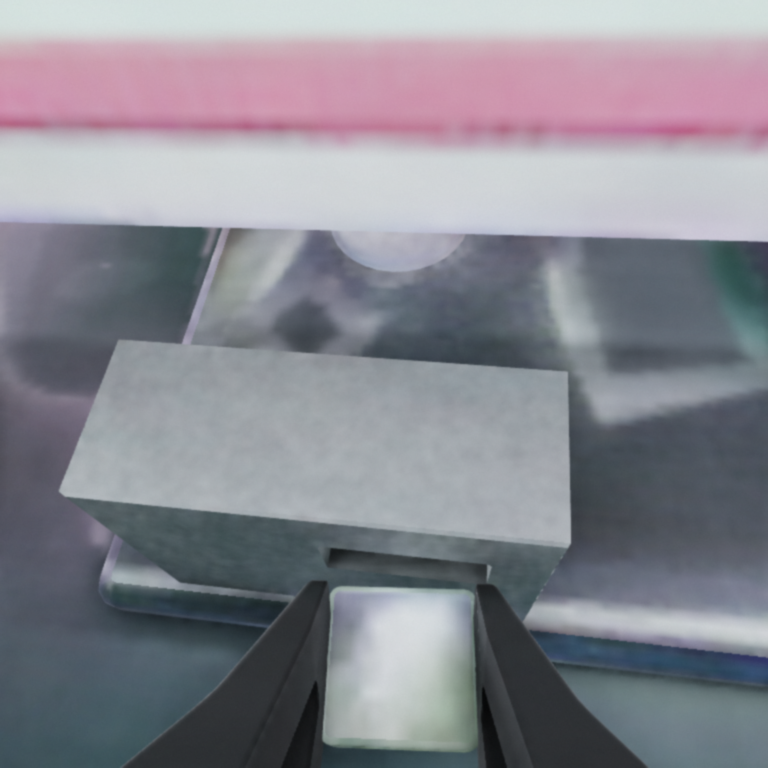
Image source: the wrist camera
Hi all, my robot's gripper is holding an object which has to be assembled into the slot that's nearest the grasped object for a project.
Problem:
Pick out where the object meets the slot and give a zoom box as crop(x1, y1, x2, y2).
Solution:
crop(270, 428, 610, 768)
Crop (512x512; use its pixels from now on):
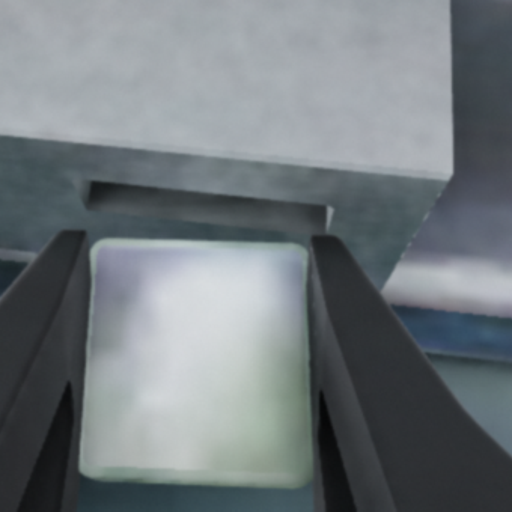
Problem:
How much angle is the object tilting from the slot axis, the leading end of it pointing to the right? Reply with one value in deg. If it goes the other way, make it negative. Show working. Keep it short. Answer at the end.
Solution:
Leading end at (200, 248)
20 mm back along its center line: (196, 444)
If it were straight, that would be at (179, 443)
The difference has a component of 16.8 px to the right
At about 9.63 px/mm, that's 16.8 / 9.63 = 1.7 mm
Its tail end leans asin(1.7 / 20) = 5° that way, so its leading end points to the left
Final answer: -5
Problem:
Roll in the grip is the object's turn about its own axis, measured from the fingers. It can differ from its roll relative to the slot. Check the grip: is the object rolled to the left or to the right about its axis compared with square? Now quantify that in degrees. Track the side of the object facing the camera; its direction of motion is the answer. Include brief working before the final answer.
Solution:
Across its leading end, its midline runs from (94, 245) to (307, 251)
Square in the fingers, that would run from (94, 245) to (307, 251)
So it's rolled about 0°
Final answer: 0°
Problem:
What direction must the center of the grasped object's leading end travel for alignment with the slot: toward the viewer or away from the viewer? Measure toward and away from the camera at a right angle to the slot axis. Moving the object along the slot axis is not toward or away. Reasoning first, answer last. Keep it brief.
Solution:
Leading end at (200, 248), slot at (202, 208)
Gap along the axis ≈ 3.5 mm
Pushed straight in, it lands at (203, 217)
Its miss has a component of 9.5 px away from the viewer
Scale that way ≈ 2.26 px/mm
Offset = 9.5 / 2.26 = 4.2 mm
Final answer: toward
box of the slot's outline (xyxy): [70, 178, 334, 236]
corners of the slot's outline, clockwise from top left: (70, 178), (334, 206), (325, 236), (86, 210)
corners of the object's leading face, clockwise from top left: (90, 235), (310, 241), (304, 260), (99, 254)
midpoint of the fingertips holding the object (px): (198, 275)
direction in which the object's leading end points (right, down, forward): [0.04, -0.86, 0.51]
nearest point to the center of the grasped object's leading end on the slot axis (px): (199, 239)
